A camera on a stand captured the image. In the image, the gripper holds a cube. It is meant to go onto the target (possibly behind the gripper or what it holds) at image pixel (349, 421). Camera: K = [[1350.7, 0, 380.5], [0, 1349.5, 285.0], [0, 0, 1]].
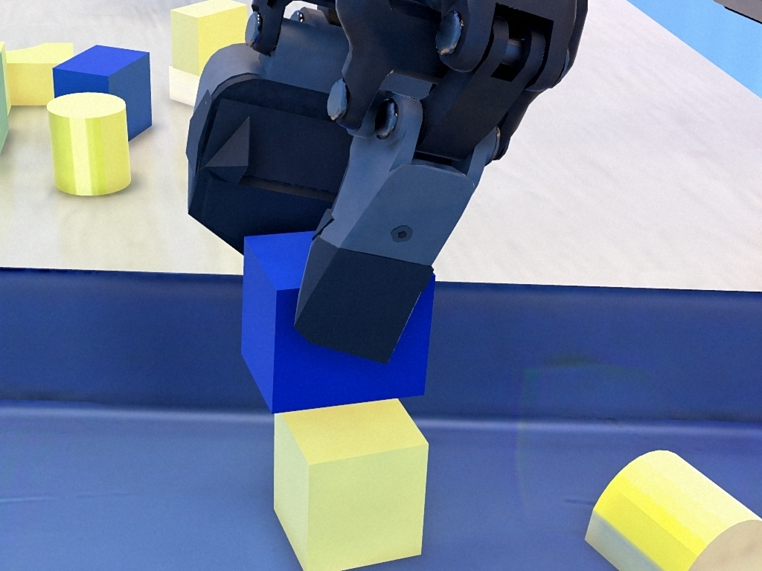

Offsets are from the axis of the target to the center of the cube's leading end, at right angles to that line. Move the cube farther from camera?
No
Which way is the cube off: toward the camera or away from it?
Away from the camera, 3.6 mm.
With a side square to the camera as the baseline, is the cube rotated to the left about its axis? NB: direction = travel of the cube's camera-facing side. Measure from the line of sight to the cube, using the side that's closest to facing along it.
No
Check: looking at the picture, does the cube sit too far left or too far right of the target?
Too far left
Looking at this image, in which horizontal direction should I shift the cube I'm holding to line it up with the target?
To the right.
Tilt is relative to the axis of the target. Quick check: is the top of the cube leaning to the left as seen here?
No.
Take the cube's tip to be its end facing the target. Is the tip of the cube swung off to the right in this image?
No.
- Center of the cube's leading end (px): (331, 373)
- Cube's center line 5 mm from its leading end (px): (332, 354)
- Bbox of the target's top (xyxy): [273, 382, 429, 464]
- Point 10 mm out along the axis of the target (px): (351, 384)
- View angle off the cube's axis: 60°
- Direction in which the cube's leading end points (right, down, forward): [-0.07, 0.89, 0.44]
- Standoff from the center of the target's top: 10.4 mm
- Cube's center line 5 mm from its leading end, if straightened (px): (331, 355)
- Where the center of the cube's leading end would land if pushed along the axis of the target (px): (329, 412)
